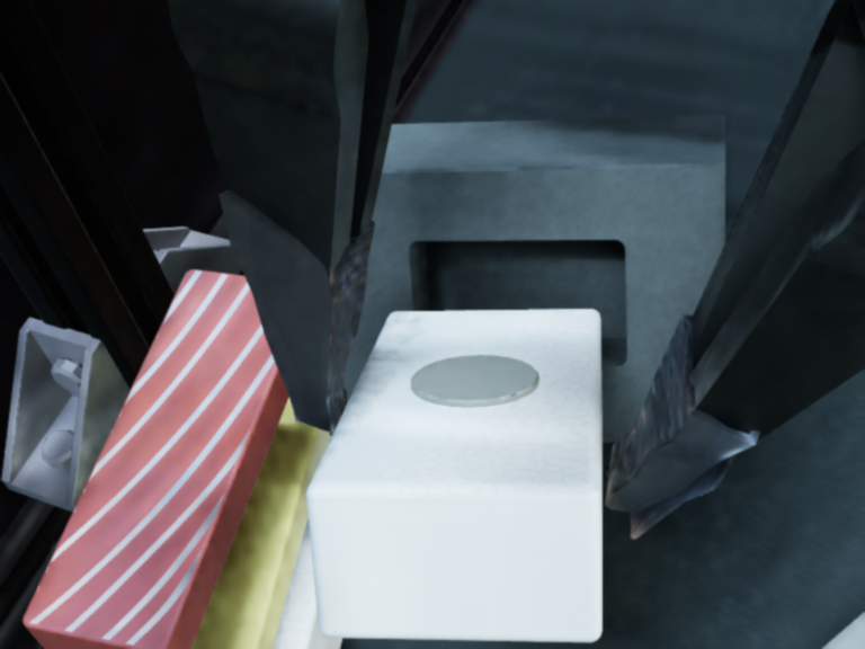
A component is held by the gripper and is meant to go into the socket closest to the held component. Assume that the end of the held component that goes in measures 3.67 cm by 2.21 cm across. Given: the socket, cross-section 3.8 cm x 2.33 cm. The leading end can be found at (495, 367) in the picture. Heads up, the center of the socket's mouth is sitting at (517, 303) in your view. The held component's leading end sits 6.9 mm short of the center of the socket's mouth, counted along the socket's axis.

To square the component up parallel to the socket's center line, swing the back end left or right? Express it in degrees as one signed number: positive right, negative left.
-3.7
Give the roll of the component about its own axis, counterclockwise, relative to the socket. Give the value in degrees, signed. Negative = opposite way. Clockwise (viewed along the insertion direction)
-0.6
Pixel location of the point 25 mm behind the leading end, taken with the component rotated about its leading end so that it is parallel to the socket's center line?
(471, 428)
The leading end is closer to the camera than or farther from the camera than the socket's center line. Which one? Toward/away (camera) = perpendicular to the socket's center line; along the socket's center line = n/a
farther
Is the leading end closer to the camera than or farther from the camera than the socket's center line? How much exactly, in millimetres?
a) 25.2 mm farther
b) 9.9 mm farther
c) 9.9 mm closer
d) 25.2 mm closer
b
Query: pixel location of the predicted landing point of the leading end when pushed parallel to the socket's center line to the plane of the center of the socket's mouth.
(501, 352)
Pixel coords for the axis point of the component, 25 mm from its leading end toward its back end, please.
(483, 424)
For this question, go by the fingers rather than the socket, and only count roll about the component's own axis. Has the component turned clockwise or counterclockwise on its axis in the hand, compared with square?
counterclockwise
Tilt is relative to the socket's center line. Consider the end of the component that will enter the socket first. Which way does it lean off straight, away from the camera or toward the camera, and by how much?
Away from the camera, 3.5°
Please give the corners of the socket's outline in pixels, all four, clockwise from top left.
(407, 241), (624, 239), (627, 366), (417, 363)
